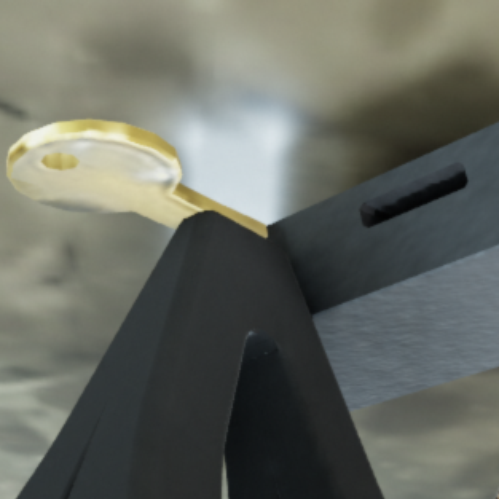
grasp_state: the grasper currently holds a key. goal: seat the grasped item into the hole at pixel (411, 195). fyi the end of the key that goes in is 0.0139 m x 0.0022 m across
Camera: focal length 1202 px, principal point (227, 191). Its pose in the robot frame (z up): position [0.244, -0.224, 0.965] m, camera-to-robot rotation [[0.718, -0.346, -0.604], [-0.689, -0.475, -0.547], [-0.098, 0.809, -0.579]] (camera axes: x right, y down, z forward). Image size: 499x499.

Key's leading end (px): (250, 239)
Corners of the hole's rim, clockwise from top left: (358, 204), (464, 158), (468, 186), (362, 230)
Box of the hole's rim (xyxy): [358, 158, 468, 230]
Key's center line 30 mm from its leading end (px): (60, 155)
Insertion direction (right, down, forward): [0.69, 0.28, 0.67]
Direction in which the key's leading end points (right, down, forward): [0.69, 0.33, 0.65]
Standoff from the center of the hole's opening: 5 mm
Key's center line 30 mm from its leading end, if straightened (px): (58, 169)
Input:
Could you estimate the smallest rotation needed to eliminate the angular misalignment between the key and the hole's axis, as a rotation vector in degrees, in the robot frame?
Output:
[3, 0, 1]
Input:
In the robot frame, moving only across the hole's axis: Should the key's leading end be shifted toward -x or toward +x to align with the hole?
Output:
+x
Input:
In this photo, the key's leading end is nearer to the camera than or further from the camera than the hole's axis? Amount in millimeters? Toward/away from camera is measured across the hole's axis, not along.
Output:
Further, 17 mm
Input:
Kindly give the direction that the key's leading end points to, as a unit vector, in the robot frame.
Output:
[-0.01, -0.98, -0.18]
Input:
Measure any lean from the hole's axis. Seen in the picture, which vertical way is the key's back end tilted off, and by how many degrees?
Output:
Up, 3°
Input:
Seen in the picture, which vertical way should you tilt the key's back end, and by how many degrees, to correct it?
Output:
Down, 3°
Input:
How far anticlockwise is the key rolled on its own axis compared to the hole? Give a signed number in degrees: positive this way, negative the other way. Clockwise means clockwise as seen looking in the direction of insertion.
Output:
-1
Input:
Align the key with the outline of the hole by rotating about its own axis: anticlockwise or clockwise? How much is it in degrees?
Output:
Anticlockwise, 1 degree
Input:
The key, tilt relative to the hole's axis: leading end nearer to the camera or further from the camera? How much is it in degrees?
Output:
Nearer, 1 degree
